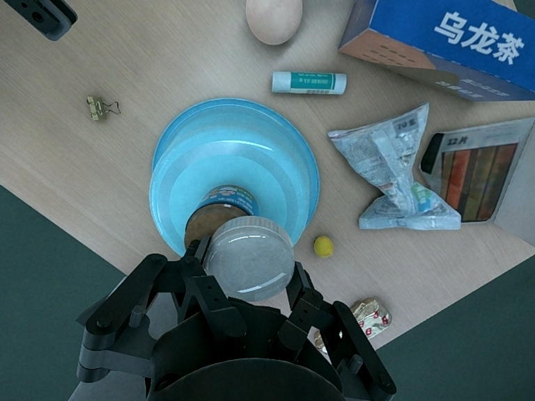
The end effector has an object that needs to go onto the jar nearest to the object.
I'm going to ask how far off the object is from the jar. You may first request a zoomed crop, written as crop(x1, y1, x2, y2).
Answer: crop(150, 160, 380, 390)
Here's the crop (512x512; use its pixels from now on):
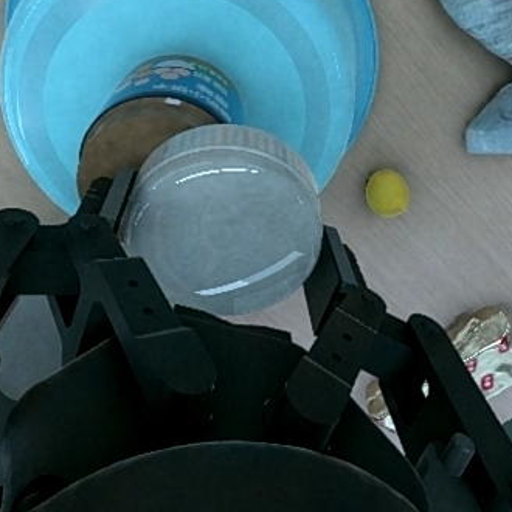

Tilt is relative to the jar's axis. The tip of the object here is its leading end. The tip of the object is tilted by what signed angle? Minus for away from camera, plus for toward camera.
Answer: +2°

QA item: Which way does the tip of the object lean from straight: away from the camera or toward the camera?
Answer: The tip leans 2° toward the camera.

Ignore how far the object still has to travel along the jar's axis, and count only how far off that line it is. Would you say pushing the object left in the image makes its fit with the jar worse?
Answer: No

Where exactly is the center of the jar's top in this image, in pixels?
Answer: (155, 187)

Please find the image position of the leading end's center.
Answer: (226, 204)

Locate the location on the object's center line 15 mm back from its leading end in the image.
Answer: (224, 230)

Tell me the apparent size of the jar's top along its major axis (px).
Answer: 159

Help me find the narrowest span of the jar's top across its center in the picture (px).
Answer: 133

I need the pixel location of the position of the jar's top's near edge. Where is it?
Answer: (168, 117)

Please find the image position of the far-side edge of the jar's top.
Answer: (144, 250)

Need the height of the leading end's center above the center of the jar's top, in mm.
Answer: 9

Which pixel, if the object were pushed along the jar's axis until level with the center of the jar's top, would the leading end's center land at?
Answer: (227, 191)
